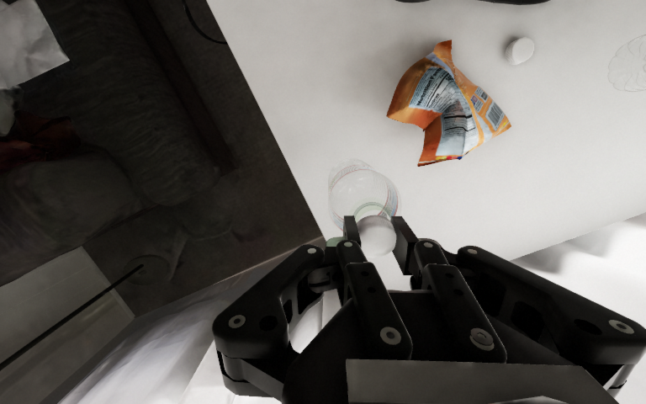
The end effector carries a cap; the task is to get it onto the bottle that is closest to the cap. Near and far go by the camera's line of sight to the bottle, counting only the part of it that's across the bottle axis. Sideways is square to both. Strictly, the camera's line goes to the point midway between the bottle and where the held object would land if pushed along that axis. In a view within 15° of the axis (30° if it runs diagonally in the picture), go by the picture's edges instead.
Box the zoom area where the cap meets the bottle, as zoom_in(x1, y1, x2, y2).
zoom_in(310, 180, 410, 280)
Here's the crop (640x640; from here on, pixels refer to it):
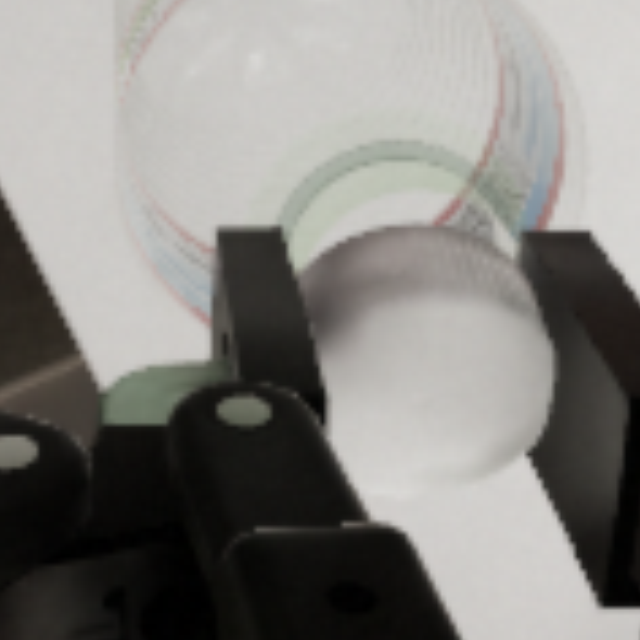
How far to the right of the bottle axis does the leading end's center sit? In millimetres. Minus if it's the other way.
-2.3
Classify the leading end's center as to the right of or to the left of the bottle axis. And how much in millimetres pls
Left, 2.3 mm
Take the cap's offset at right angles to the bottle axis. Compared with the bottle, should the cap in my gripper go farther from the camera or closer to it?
It should go closer to the camera.
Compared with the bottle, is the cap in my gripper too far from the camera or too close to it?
It's too far from the camera.
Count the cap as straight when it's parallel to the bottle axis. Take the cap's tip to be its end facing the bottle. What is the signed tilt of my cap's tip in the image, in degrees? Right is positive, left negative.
6°
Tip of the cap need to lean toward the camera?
No
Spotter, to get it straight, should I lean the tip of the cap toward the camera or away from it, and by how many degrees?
Away from the camera, 14°
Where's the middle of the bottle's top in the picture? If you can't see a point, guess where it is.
(395, 263)
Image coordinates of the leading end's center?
(403, 332)
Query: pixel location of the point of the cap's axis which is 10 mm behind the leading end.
(420, 394)
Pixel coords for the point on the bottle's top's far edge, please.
(444, 368)
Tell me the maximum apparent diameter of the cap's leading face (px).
267 px
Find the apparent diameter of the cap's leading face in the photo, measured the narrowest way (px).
207 px
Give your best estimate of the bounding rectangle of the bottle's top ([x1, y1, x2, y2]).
[269, 143, 522, 378]
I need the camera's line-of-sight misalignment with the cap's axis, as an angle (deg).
39°
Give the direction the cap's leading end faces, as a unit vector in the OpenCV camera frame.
[0.01, -0.50, 0.86]
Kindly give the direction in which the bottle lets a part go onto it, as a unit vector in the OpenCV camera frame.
[0.03, -0.27, 0.96]
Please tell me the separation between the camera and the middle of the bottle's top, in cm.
17.8 cm
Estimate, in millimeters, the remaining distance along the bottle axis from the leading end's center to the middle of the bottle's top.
14.0 mm
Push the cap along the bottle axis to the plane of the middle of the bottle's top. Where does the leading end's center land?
(382, 284)
